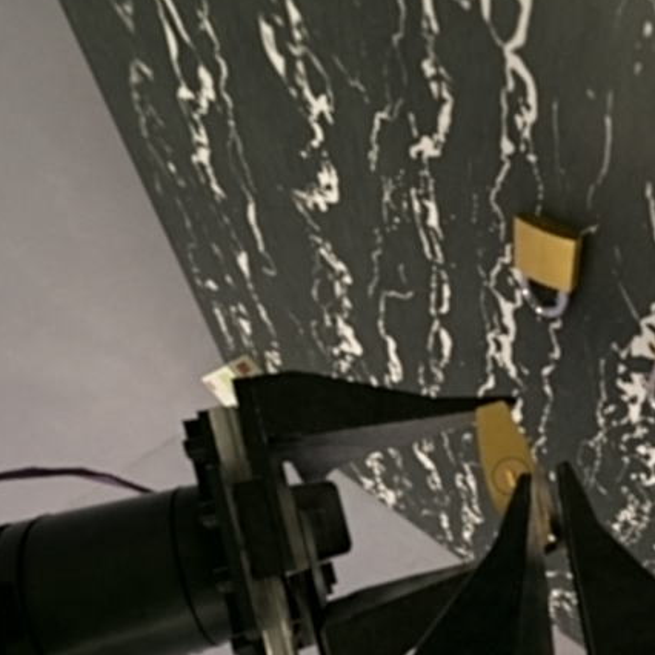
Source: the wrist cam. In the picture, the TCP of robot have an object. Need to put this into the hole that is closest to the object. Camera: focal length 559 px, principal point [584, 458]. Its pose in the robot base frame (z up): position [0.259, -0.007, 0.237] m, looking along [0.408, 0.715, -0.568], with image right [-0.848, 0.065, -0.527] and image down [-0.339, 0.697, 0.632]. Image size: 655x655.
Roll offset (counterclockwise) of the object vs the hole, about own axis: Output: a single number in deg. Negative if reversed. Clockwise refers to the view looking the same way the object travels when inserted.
2
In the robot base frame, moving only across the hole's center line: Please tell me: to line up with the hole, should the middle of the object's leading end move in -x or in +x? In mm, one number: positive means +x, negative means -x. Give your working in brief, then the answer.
Move right ≈ -14.7 mm, along [-0.83, 0.10, -0.55]
Move down in the image ≈ -12.4 mm, along [-0.37, 0.63, 0.68]
x: -14.7 × -0.83 + -12.4 × -0.37 = 16.8 mm
=> 16.8
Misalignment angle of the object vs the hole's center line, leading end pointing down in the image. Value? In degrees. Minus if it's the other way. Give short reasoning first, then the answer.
Leading end at [558, 517]
30 mm back along its center line: [551, 510]
If it were straight, that would be at [558, 520]
The difference has a component of 10.1 px up in the image
At about 4.45 px/mm, that's 10.1 / 4.45 = 2.3 mm
Its tail end leans asin(2.3 / 30) = 4° that way, so its leading end points down in the image
=> 4
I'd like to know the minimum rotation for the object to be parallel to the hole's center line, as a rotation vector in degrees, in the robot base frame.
[-2, -1, -4]
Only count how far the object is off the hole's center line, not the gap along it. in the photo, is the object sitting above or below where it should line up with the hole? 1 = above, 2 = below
2
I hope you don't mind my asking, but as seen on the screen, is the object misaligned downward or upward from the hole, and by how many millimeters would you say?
Downward, 12.4 mm
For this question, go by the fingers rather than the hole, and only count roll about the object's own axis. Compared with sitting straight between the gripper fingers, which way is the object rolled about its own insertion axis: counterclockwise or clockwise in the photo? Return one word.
counterclockwise
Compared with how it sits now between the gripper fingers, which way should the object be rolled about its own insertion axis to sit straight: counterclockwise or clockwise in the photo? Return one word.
clockwise
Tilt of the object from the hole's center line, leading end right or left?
Right
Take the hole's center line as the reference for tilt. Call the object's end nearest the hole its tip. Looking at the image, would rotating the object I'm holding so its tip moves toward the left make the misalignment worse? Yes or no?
No
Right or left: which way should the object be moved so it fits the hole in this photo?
left
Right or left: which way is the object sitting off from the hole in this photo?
right
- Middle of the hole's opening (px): [511, 476]
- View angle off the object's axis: 4 deg
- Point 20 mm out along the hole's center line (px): [505, 472]
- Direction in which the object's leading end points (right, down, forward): [0.01, 0.16, 0.99]
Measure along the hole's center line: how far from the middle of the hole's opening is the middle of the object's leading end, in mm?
Hard to tell from nearly end-on: roughly 9 to 27 mm. A side view would help.
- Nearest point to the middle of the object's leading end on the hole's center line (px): [506, 473]
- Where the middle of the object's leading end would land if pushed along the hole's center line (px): [558, 516]
